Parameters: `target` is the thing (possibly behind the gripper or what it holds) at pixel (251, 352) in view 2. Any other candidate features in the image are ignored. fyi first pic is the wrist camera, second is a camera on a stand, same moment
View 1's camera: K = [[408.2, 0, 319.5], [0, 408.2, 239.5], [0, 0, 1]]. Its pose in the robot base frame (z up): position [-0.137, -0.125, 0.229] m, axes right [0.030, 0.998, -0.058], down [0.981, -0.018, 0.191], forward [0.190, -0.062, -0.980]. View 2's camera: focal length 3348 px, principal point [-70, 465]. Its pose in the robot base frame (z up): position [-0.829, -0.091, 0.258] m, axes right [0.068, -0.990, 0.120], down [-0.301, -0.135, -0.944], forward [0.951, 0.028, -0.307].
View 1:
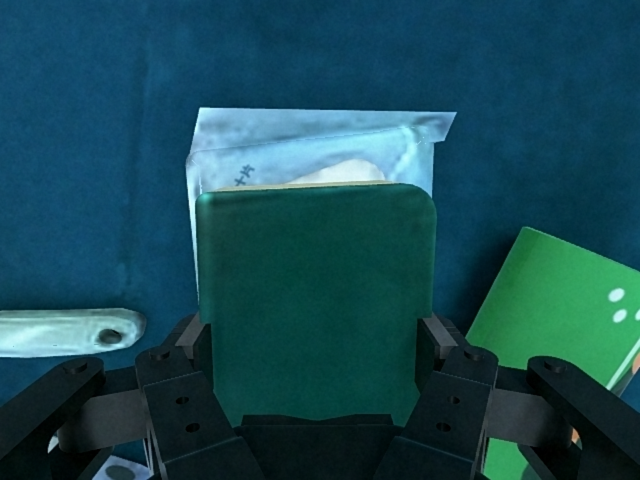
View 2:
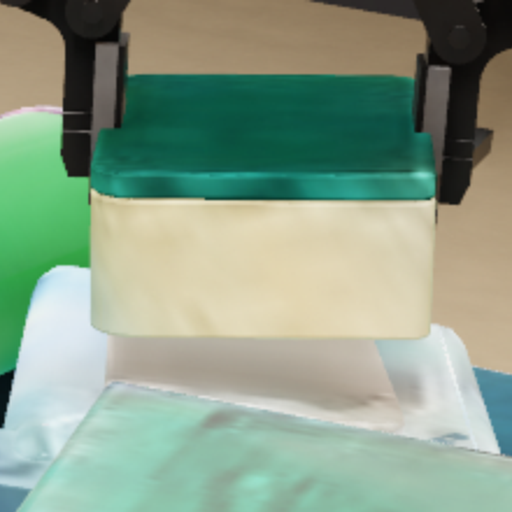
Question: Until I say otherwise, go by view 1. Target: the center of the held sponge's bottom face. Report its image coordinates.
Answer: [311, 312]

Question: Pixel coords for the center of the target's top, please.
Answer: [314, 297]

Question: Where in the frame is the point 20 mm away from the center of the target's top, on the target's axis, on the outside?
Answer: [310, 313]

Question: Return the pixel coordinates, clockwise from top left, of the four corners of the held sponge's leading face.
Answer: [213, 180], [406, 180], [396, 426], [224, 433]

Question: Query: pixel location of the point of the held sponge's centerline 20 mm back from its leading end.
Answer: [314, 331]

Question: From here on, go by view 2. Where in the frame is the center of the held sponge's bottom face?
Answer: [262, 276]

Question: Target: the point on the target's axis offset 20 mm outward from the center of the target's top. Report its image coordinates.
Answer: [264, 269]

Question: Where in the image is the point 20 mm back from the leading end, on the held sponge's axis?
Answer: [264, 192]

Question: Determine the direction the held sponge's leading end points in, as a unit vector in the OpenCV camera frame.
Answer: [0.01, 0.95, 0.31]

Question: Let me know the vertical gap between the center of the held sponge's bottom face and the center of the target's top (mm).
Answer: 18.2

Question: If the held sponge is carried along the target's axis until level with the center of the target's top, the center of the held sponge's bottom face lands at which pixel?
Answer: [250, 351]

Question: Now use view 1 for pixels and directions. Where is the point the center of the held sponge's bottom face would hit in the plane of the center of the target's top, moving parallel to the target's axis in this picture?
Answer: [314, 297]

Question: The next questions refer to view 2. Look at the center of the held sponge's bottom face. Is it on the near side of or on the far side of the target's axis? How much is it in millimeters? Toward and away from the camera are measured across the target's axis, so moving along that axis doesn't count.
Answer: 0.3 mm to the far side

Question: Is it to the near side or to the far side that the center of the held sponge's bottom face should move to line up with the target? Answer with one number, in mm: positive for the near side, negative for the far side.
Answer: 0.3

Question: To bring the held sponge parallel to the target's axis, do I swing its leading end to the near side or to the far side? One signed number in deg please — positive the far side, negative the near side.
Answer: -1

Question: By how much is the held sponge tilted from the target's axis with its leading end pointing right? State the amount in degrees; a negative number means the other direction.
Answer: 7

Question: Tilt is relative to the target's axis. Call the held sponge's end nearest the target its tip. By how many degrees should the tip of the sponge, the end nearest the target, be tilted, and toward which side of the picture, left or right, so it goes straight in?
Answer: 7° to the left

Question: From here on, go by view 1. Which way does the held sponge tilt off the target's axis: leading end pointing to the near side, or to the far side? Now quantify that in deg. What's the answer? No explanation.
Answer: 2° to the far side

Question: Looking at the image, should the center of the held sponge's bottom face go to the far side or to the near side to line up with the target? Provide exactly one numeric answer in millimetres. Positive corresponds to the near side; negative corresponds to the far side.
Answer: 0.3
